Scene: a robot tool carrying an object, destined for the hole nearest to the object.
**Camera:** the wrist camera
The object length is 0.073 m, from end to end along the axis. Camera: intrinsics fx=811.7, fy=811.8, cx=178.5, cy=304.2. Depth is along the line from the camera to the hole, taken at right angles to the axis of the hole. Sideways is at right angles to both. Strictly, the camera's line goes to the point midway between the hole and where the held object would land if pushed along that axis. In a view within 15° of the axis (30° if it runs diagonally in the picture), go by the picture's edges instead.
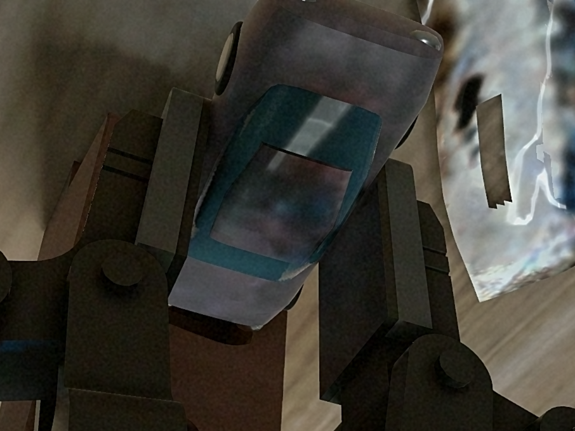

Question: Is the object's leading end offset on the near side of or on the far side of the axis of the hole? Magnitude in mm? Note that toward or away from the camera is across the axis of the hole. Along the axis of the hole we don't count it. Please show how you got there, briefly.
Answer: Leading end at (202, 309), hole at (192, 304)
Gap along the axis ≈ 10.6 mm
Pushed straight in, it lands at (180, 333)
Its miss has a component of 29.7 px to the near side
Scale that way ≈ 3.53 px/mm
Offset = 29.7 / 3.53 = 8.4 mm
Answer: 8.4 mm to the near side
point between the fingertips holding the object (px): (268, 191)
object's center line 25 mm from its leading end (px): (244, 230)
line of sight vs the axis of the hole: 41 deg
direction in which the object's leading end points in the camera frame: [-0.28, 0.57, 0.78]
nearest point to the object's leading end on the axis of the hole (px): (214, 280)
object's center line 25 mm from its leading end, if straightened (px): (264, 241)
